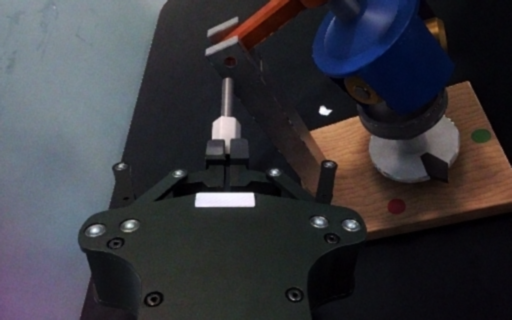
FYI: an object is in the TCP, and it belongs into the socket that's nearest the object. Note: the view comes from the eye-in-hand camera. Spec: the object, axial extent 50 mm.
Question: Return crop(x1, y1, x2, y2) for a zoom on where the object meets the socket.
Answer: crop(180, 40, 280, 140)
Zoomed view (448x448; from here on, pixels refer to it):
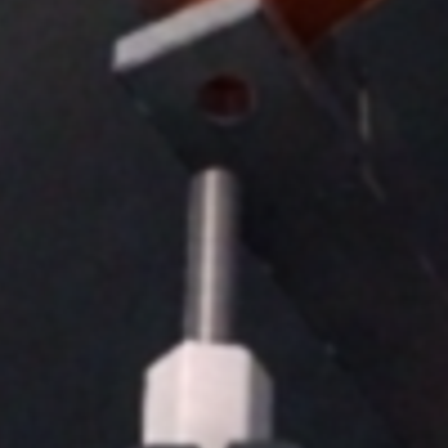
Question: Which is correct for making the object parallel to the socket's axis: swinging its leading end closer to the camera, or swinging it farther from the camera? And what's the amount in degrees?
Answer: Farther, 7 degrees
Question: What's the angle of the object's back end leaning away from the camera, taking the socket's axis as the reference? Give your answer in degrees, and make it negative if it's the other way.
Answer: 7
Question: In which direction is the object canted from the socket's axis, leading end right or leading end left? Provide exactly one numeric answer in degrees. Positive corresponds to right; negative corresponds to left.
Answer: 0
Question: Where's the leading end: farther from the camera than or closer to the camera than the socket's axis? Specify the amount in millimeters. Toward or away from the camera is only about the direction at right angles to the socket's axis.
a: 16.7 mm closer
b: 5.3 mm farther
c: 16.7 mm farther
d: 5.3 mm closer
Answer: b
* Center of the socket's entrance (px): (225, 99)
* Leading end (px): (216, 180)
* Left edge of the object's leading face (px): (191, 179)
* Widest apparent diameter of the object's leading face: 50 px
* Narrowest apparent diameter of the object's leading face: 33 px
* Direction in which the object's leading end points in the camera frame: [-0.01, -0.88, 0.48]
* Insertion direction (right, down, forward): [-0.01, -0.82, 0.57]
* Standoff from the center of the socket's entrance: 8.6 mm
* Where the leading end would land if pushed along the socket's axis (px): (218, 131)
